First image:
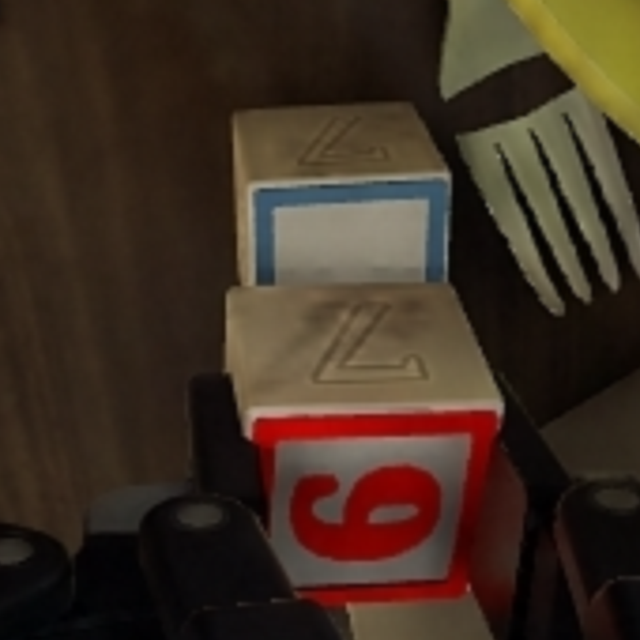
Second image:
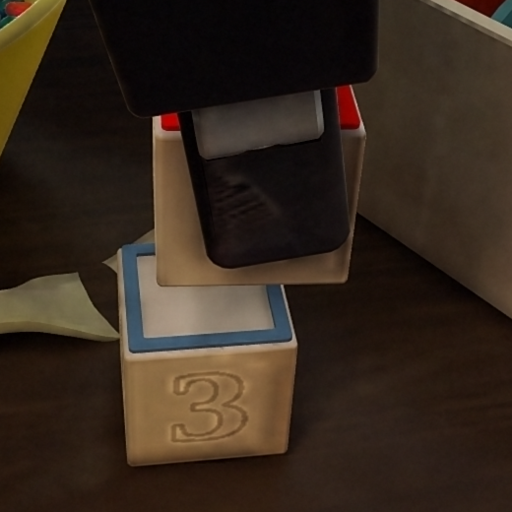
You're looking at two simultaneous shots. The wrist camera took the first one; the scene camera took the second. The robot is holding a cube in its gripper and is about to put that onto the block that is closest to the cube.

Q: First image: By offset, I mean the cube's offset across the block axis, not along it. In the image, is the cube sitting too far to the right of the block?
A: No
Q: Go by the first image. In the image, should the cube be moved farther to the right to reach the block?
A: Yes
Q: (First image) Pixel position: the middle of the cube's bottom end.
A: [332, 377]
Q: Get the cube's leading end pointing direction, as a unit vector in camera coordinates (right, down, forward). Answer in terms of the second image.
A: [-0.03, 0.80, 0.60]
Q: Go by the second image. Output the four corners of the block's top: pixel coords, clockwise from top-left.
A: [119, 243], [269, 234], [295, 338], [128, 350]
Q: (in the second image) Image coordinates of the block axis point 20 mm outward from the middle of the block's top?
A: [205, 200]
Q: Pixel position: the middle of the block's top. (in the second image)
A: [203, 289]
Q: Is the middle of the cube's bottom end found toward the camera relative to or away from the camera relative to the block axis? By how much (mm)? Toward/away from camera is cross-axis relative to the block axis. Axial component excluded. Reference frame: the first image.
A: 4 mm away
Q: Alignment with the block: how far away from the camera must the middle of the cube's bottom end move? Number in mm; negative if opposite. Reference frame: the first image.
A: -4
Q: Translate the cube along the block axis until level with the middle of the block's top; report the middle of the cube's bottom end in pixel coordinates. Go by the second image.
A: [241, 307]
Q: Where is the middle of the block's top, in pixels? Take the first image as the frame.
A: [351, 273]
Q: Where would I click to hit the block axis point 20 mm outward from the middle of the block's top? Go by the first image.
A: [375, 344]
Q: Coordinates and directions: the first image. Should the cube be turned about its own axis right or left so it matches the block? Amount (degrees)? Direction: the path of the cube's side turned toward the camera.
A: 3° left
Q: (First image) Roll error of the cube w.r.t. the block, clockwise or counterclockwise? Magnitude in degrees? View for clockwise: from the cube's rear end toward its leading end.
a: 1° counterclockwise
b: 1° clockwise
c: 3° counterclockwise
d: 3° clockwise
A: d
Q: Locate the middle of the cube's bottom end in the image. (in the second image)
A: [244, 228]
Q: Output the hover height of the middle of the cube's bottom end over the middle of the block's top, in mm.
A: 18
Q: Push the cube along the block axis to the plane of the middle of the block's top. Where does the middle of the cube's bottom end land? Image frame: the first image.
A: [314, 312]
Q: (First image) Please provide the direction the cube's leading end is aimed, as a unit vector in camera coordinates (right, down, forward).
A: [-0.03, -0.49, 0.87]
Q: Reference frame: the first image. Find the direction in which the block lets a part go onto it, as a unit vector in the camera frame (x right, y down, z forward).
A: [-0.04, -0.49, 0.87]
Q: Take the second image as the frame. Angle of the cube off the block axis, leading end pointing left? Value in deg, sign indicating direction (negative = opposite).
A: 0
